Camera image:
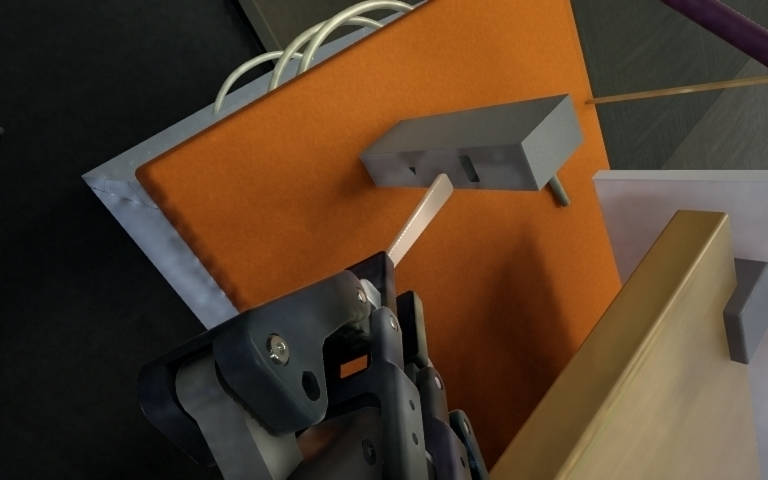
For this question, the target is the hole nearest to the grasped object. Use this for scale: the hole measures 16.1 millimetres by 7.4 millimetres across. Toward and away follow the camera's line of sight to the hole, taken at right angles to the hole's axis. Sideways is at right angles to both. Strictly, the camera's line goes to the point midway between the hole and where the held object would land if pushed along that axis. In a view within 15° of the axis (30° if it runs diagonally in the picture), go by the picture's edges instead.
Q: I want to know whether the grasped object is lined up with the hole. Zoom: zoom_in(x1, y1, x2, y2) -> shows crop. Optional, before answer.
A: zoom_in(360, 140, 500, 280)
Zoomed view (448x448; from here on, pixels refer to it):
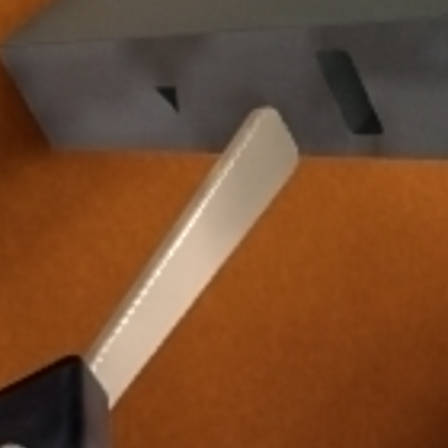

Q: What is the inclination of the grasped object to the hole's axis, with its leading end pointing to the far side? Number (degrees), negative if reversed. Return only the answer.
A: 9

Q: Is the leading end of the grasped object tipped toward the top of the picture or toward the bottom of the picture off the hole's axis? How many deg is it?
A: up, 7°

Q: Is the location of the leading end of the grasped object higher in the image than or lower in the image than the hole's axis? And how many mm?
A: higher, 3.3 mm

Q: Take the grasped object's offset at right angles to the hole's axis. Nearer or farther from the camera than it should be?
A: farther

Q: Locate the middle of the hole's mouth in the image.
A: (349, 93)

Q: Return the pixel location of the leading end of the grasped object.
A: (281, 129)

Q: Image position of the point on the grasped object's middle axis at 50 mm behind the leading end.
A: (122, 348)

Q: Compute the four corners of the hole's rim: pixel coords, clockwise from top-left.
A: (312, 50), (346, 48), (385, 135), (351, 134)

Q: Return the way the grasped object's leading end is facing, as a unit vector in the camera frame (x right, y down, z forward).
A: [0.51, -0.67, 0.53]

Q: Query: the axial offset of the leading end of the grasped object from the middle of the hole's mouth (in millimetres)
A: 11.8 mm

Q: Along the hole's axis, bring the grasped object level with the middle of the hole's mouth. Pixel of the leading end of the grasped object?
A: (326, 86)

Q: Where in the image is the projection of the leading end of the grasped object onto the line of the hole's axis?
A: (304, 136)
